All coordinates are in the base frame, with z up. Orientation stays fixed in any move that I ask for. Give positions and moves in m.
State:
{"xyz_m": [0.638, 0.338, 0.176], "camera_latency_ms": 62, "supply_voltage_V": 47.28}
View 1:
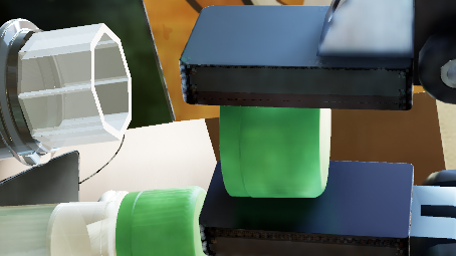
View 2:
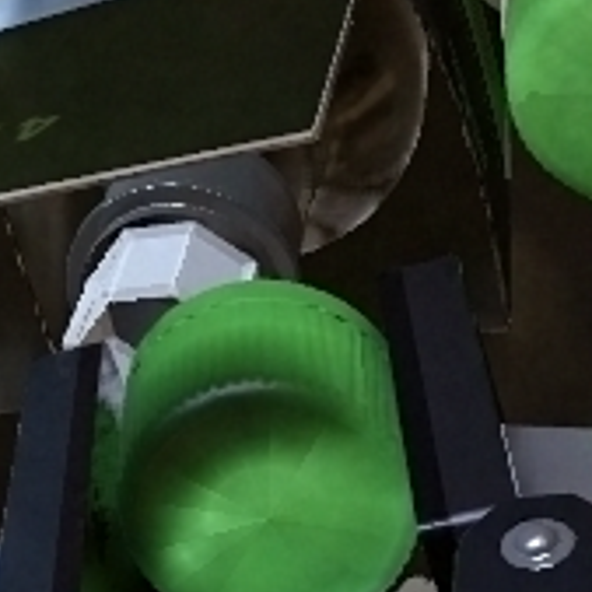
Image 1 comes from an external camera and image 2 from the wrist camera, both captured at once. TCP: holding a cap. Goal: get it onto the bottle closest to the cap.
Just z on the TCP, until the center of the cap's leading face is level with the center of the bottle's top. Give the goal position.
[0.638, 0.338, 0.158]
